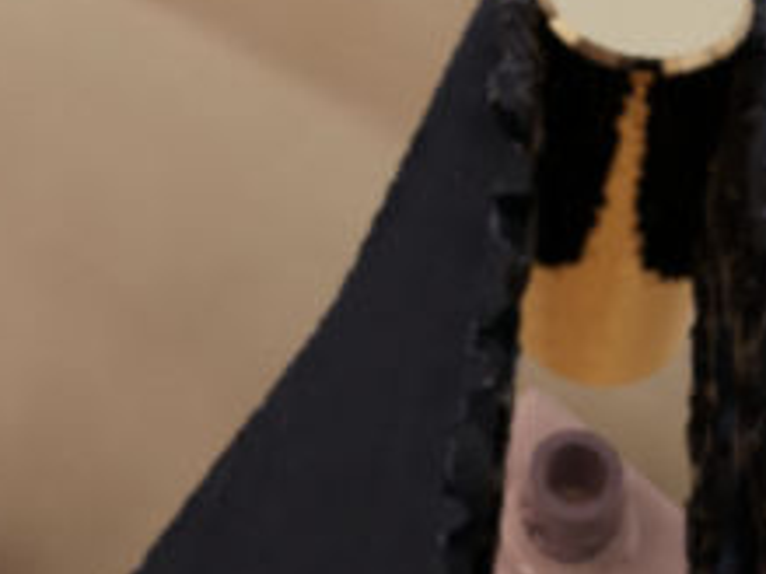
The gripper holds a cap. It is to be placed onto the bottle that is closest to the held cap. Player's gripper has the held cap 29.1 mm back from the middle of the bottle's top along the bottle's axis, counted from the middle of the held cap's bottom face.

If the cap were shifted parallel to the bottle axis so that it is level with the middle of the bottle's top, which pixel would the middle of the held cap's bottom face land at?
(575, 465)
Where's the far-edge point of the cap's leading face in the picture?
(609, 227)
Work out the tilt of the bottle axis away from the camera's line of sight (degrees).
28 deg
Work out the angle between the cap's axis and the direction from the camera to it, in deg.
31 deg
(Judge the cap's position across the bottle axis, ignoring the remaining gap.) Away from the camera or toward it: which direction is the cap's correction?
Toward the camera.
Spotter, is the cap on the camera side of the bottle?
No
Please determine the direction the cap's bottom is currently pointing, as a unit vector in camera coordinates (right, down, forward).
[-0.03, 0.70, 0.71]
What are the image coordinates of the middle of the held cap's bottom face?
(599, 302)
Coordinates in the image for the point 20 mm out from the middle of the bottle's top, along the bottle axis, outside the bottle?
(591, 367)
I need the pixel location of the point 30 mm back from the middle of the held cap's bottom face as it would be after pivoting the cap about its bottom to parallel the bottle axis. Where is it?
(633, 60)
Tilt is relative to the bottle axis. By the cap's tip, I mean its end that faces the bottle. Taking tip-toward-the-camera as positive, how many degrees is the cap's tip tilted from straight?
-4 degrees
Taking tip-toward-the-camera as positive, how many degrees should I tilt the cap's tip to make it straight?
4 degrees
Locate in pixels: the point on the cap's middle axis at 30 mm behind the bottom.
(632, 79)
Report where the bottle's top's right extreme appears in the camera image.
(625, 482)
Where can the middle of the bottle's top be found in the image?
(576, 473)
